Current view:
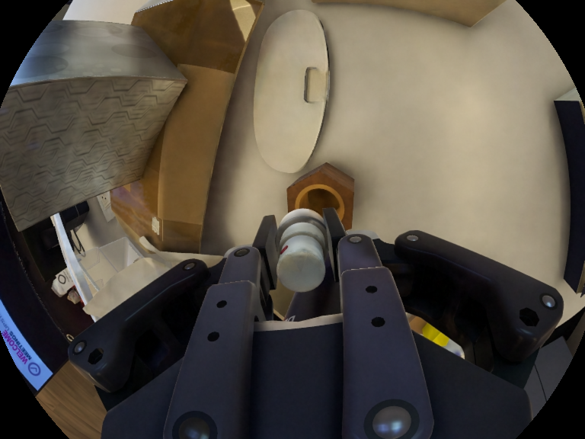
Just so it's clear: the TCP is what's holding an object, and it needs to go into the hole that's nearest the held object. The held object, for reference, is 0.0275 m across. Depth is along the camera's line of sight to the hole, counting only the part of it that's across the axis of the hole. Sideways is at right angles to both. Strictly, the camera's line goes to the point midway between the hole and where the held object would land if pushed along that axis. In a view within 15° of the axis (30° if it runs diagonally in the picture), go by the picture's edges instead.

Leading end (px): (303, 232)
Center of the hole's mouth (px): (319, 208)
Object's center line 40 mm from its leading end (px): (303, 265)
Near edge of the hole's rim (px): (328, 190)
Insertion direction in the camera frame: [0.28, -0.40, 0.87]
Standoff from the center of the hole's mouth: 34.3 mm
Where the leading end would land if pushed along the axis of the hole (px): (314, 210)
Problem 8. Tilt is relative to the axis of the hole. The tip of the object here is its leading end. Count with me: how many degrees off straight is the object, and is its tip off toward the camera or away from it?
14.2 degrees, away from the camera.
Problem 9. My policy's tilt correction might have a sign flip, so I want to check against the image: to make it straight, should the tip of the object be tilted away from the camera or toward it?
The tip should be tilted toward the camera.
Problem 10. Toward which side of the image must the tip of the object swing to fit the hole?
Right
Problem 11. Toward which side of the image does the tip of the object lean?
Left
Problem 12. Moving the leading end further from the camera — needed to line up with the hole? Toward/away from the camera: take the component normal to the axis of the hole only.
No
